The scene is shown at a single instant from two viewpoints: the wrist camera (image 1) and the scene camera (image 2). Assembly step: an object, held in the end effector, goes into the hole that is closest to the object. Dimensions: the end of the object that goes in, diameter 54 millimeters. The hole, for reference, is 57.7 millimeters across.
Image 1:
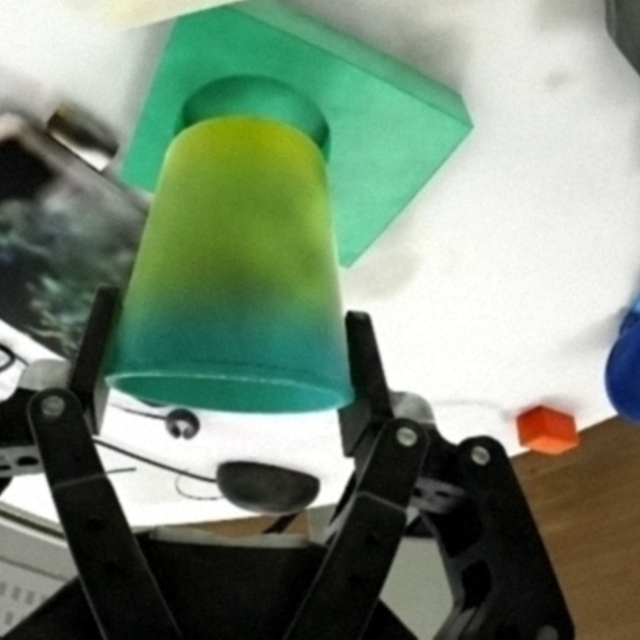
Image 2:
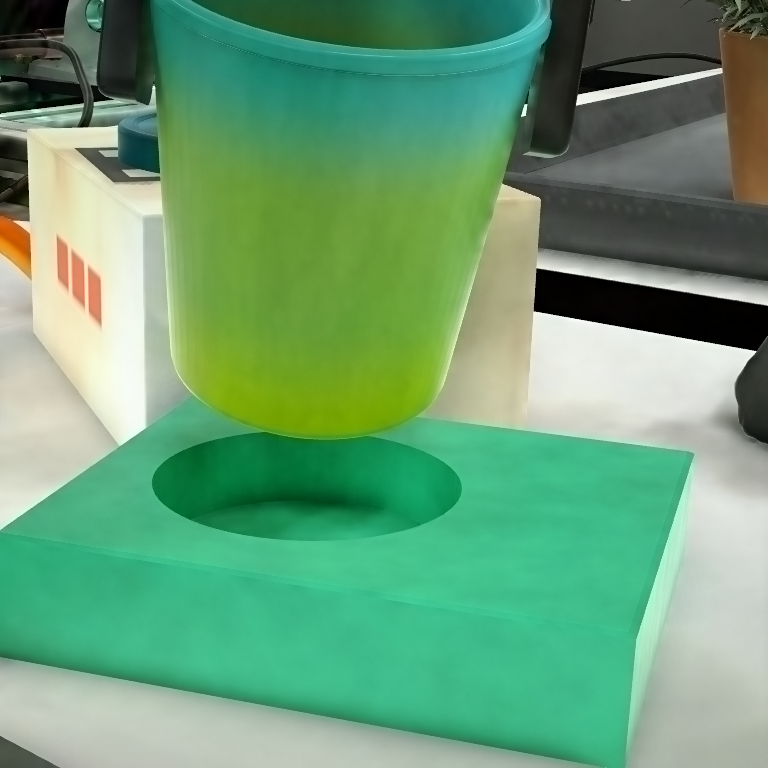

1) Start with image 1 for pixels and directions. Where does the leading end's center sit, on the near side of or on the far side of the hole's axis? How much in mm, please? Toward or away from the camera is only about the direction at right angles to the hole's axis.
Near side, 7.3 mm
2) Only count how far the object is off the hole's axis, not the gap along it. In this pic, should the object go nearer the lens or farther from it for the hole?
Farther
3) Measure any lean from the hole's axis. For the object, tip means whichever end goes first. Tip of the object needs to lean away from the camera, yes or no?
Yes
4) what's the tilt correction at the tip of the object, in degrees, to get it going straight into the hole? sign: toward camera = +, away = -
-16°
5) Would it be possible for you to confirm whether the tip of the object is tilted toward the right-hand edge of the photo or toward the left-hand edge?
It is tilted toward the left-hand edge.
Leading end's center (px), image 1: x=245, y=162
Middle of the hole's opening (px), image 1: x=251, y=143
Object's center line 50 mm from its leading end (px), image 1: x=234, y=311
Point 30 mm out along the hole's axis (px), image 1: x=241, y=199
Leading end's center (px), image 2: x=308, y=365
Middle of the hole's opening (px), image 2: x=307, y=480
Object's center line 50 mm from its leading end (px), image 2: x=335, y=119
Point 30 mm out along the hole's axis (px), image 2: x=311, y=325
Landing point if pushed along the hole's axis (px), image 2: x=306, y=466
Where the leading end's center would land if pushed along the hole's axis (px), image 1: x=252, y=127
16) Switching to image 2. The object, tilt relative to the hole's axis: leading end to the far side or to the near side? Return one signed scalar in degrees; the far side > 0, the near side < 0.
16
